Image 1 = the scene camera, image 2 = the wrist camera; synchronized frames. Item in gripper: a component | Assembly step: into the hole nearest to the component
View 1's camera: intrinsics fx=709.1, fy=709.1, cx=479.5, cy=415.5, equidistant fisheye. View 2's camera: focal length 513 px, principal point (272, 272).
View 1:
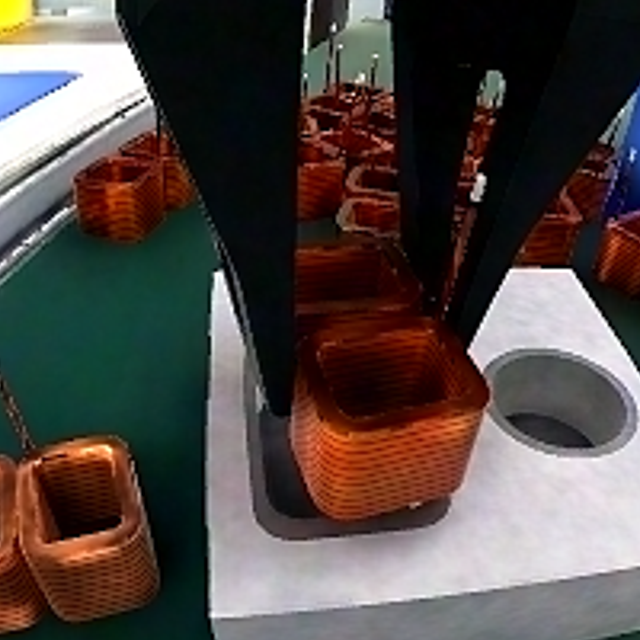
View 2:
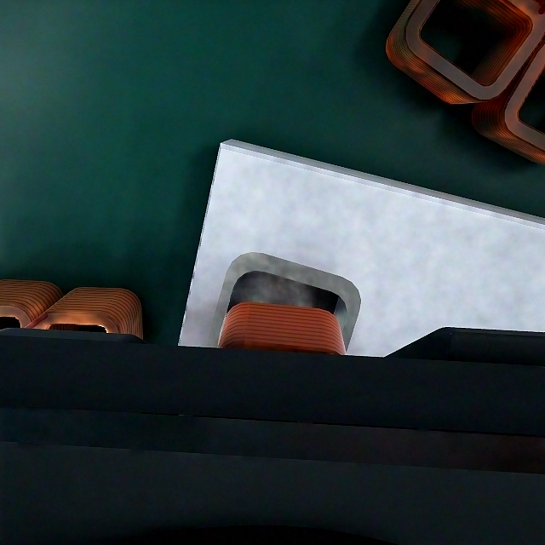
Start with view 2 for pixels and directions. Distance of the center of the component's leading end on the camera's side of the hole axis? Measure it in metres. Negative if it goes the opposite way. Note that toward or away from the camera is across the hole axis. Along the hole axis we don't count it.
-0.0040
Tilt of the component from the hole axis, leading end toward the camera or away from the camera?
Toward
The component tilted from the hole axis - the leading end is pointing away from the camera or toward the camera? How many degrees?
Toward, 4 degrees
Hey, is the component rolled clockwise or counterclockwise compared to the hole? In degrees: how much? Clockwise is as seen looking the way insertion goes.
Counterclockwise, 11 degrees
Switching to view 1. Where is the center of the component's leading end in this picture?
(352, 405)
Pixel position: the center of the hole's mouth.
(334, 410)
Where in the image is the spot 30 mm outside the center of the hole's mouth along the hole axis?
(341, 287)
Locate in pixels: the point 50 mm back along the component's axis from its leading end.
(381, 179)
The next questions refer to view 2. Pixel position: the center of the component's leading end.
(277, 393)
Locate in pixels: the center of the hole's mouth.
(270, 371)
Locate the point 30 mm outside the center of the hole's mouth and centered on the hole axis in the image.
(266, 435)
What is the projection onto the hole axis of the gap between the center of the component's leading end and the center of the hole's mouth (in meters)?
0.0044 m
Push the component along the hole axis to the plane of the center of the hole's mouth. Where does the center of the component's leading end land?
(277, 384)
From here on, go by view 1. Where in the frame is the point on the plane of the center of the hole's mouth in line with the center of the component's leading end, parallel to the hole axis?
(351, 421)
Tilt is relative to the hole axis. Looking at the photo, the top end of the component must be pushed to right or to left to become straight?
left
